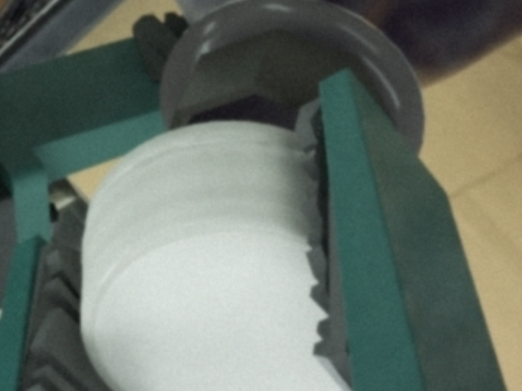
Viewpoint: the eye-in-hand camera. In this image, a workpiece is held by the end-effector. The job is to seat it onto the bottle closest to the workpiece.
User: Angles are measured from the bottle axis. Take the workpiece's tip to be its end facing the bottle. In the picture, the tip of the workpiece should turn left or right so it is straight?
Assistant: right
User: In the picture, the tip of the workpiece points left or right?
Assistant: left
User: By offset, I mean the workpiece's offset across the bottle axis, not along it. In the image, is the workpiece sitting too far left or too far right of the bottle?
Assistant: Left
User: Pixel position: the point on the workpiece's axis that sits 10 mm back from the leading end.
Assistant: x=230, y=285
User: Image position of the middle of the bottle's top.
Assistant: x=265, y=183
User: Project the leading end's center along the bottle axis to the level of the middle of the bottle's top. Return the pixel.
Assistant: x=249, y=177
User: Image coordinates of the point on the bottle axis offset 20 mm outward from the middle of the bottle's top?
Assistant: x=230, y=276
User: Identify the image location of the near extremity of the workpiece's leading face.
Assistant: x=268, y=121
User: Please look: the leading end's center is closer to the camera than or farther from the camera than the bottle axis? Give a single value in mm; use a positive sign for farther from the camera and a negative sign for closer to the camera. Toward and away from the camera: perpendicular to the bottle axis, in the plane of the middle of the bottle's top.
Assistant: 0.0
